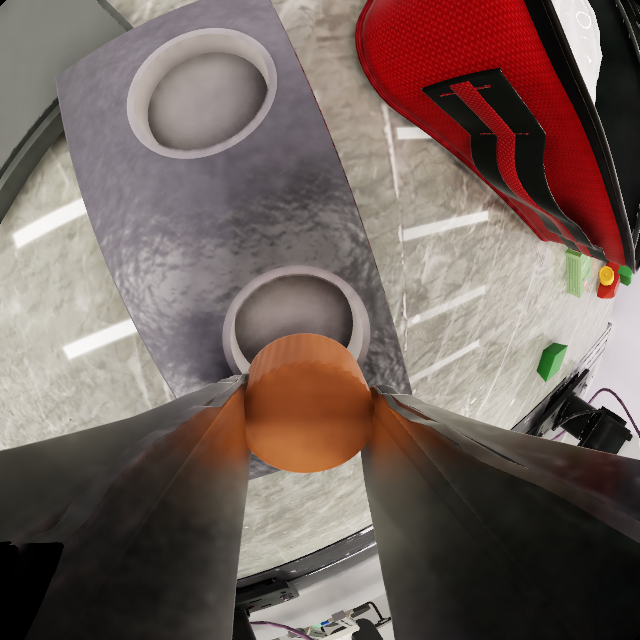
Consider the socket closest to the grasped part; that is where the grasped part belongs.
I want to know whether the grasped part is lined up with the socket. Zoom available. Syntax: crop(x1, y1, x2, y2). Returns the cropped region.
crop(60, 150, 420, 510)
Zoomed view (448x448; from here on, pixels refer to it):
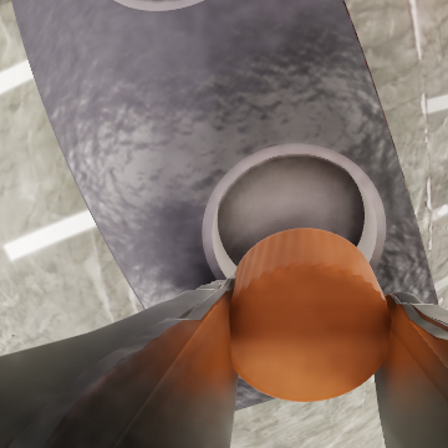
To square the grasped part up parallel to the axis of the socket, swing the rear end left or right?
Right
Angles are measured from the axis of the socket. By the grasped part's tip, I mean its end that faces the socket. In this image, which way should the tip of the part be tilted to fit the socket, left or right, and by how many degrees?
Left, 3 degrees
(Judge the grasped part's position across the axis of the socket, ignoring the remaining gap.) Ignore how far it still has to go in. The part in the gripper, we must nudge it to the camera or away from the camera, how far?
To the camera, 11.6 mm.
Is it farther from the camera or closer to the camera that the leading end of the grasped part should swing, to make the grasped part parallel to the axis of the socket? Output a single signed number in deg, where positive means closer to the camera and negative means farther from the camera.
1
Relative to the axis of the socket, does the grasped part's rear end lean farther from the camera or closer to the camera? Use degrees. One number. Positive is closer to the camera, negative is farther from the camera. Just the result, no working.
1
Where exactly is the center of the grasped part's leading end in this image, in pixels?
[303, 296]
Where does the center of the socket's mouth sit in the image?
[295, 237]
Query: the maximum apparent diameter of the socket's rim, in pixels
165 px
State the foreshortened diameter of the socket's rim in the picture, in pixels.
154 px
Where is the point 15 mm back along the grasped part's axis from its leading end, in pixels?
[308, 342]
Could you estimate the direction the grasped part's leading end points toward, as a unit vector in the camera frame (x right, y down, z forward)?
[-0.10, -0.29, 0.95]
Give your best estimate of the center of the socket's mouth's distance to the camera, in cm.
7.1 cm
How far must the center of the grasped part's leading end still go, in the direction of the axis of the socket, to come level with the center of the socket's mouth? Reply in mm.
2.0 mm
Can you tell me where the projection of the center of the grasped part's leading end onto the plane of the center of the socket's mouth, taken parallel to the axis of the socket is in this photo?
[302, 292]
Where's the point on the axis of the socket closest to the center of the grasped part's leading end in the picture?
[296, 241]
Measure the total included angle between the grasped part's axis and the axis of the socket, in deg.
3°
